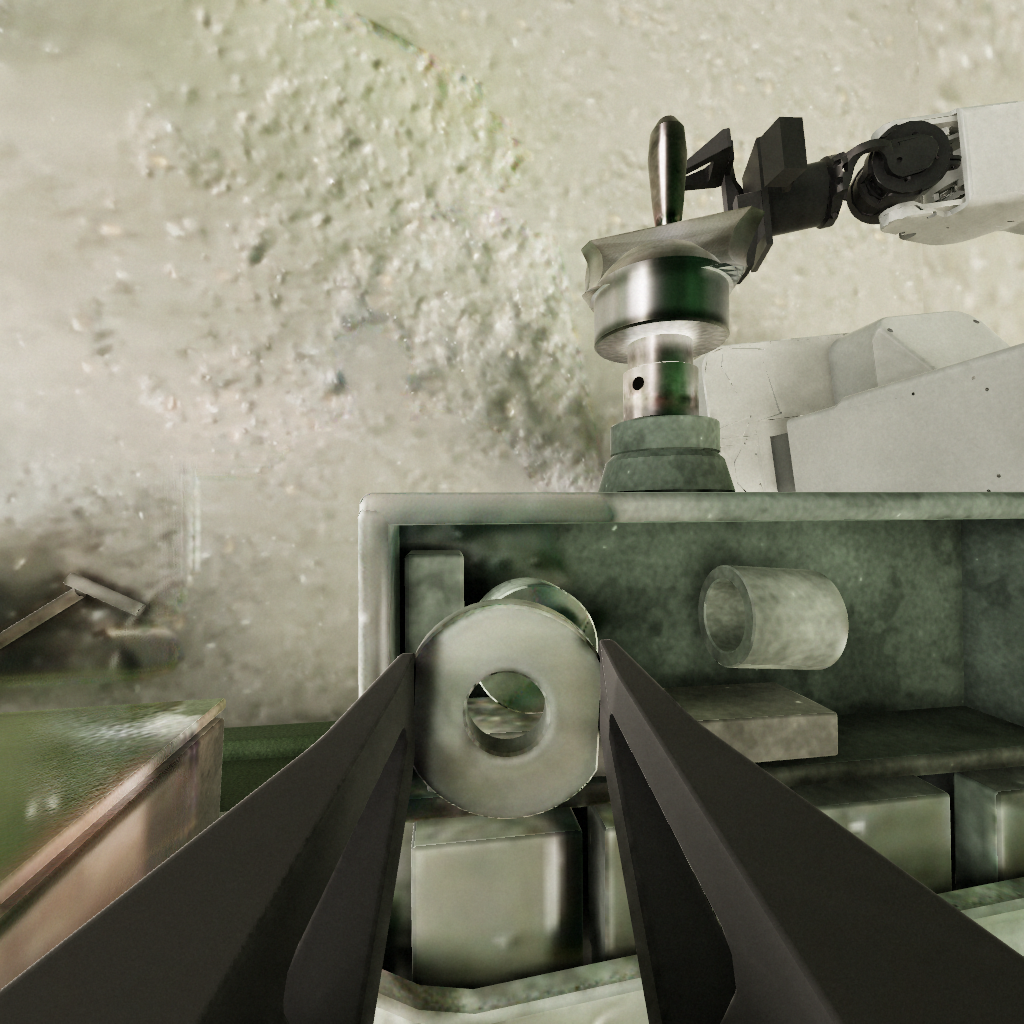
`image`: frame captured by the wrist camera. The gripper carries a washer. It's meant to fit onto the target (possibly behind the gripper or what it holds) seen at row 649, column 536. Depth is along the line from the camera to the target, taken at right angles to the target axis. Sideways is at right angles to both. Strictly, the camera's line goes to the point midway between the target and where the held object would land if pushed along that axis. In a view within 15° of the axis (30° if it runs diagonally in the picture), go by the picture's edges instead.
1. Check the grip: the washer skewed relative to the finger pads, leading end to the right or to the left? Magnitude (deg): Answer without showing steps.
0°
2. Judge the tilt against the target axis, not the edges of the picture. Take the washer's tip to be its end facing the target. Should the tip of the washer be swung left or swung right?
It should be swung left.
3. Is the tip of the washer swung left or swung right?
It's swung right.
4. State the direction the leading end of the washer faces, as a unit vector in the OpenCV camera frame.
[-0.01, -0.05, 1.00]
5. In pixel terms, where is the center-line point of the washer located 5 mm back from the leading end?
(505, 709)
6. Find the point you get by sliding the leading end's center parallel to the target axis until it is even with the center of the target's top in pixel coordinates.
(488, 650)
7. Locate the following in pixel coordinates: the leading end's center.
(506, 699)
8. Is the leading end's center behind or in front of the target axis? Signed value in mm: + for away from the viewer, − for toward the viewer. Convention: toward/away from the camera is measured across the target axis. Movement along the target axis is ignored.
-7.2
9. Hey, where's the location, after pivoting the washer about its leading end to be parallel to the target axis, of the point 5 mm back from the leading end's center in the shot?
(509, 708)
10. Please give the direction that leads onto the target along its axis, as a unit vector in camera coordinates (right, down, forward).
[-0.14, 0.01, 0.99]
